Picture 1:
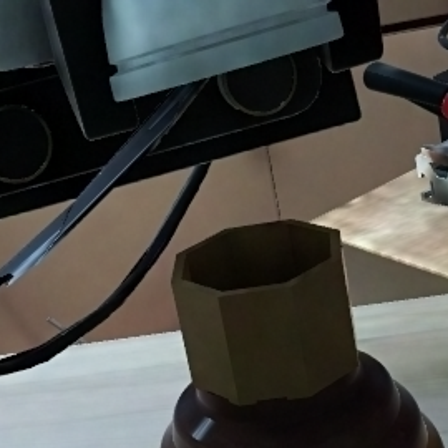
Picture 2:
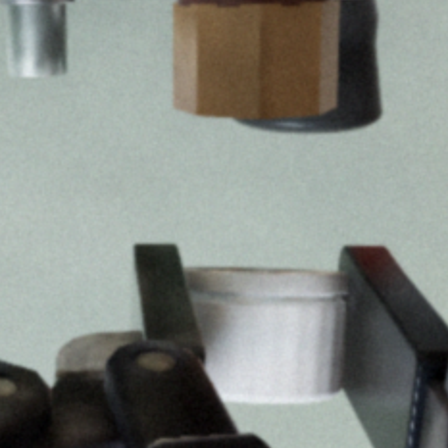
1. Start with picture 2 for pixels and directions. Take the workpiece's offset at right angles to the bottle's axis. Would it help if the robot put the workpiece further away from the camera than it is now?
No
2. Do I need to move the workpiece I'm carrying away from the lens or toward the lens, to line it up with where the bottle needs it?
I need to move it toward the lens.
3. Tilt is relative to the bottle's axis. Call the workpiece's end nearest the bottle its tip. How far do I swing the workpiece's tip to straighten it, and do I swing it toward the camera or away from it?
15°, toward the camera
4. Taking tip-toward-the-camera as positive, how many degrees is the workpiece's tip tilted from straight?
-15 degrees
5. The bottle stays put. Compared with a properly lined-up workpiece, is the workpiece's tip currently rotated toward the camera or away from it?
The tip is rotated 15° away from the camera.
